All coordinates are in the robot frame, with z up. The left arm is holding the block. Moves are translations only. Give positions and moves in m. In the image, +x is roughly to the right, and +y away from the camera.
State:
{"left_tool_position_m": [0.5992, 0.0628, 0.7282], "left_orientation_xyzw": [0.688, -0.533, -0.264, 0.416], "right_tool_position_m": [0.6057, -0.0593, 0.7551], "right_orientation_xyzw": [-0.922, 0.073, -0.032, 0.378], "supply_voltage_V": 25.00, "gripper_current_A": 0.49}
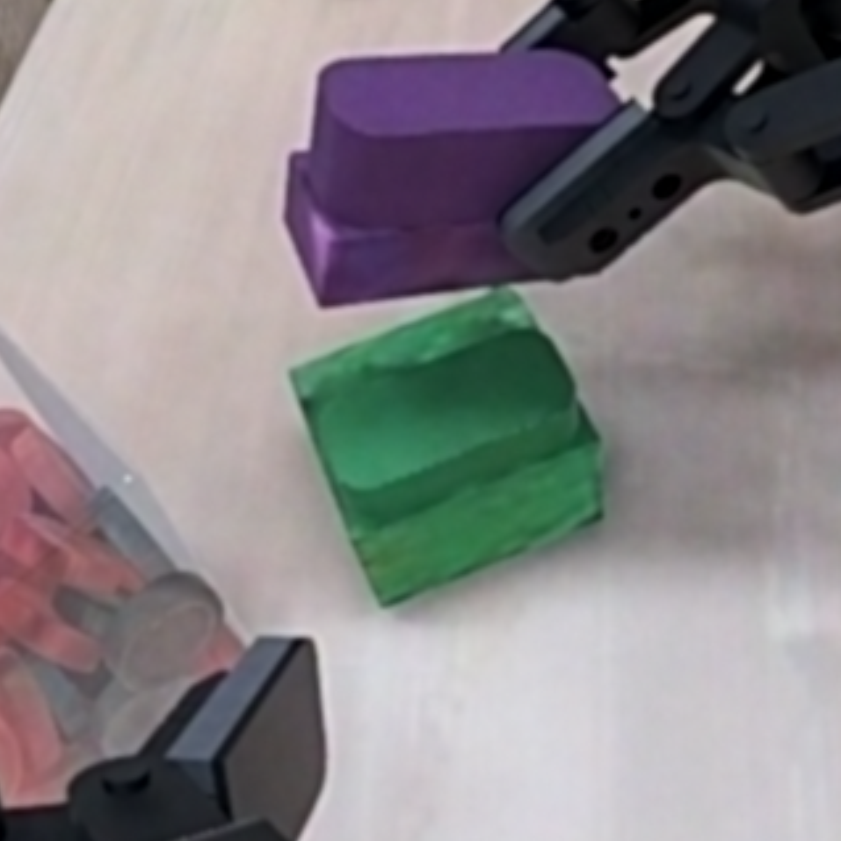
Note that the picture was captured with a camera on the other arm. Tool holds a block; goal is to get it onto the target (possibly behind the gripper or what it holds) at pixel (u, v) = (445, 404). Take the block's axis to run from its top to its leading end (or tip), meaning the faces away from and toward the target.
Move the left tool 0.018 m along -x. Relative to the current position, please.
[-0.0180, 0.0000, 0.0000]

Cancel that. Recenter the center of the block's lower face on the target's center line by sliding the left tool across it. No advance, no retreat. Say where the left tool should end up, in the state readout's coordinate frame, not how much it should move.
[0.5945, 0.0441, 0.7282]
